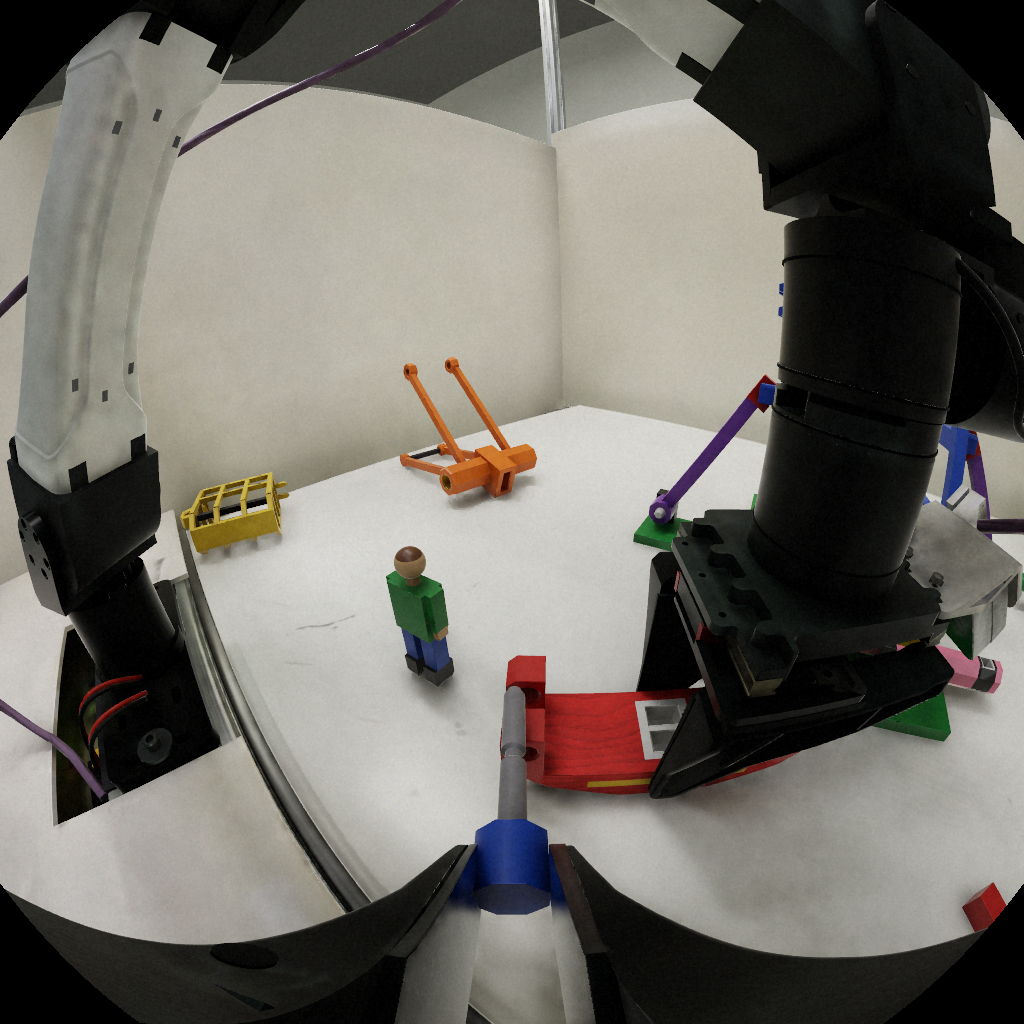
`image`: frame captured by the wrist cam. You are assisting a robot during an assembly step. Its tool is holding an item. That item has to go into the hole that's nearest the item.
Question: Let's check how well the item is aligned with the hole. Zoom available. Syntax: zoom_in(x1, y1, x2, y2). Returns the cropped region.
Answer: zoom_in(450, 630, 580, 760)
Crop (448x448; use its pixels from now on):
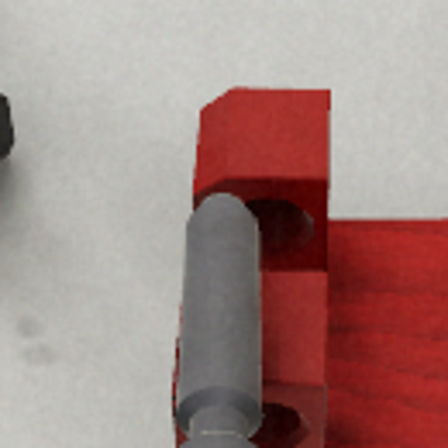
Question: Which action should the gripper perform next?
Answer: Tilt the item's rear end 2° left and 15° away from the camera, pivoting on its leading end. Move the item 5 mm right and 10 mm away from the camera. Then push it straight in.
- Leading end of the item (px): (222, 209)
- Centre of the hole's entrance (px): (268, 225)
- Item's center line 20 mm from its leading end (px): (220, 322)
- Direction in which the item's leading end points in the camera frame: [0.01, -0.22, 0.98]
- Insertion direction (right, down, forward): [0.06, -0.45, 0.89]
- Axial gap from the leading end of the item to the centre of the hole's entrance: 6 mm
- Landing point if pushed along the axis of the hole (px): (225, 171)
